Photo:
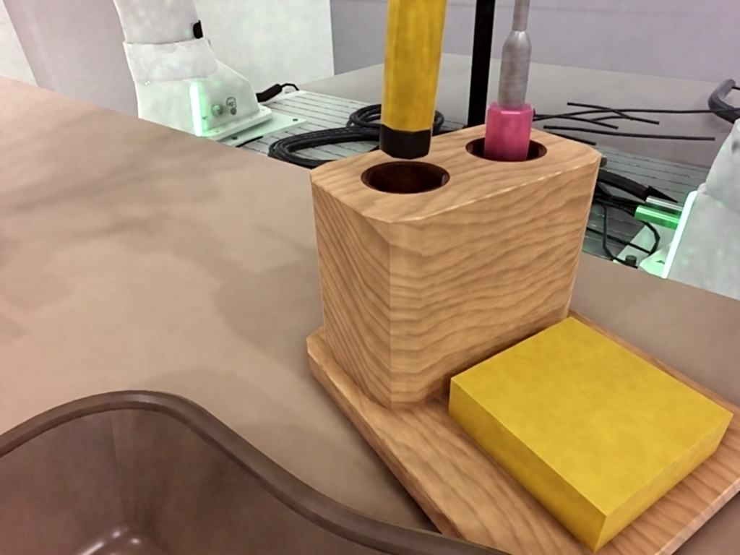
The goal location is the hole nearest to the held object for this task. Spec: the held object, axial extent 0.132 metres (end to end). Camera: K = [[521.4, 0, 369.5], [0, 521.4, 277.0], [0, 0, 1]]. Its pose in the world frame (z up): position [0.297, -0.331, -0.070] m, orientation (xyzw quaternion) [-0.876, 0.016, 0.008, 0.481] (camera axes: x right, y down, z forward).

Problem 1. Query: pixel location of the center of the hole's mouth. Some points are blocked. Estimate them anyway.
(405, 176)

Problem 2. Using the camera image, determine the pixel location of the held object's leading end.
(404, 151)

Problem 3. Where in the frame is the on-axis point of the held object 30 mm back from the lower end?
(415, 28)

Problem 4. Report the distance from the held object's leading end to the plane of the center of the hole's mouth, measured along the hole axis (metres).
0.0070 m

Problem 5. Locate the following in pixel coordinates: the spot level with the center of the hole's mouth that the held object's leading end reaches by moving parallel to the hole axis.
(404, 176)

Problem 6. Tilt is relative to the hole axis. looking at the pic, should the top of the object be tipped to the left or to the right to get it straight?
left

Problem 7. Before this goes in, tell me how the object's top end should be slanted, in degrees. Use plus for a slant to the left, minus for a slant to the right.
+5°

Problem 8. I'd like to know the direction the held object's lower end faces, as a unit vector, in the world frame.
[-0.08, 0.03, -1.00]

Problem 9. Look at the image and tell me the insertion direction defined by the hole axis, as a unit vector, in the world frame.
[0.00, 0.00, -1.00]

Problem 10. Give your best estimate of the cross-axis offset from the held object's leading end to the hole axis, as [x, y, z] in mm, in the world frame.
[0.2, 0.1, 0.0]
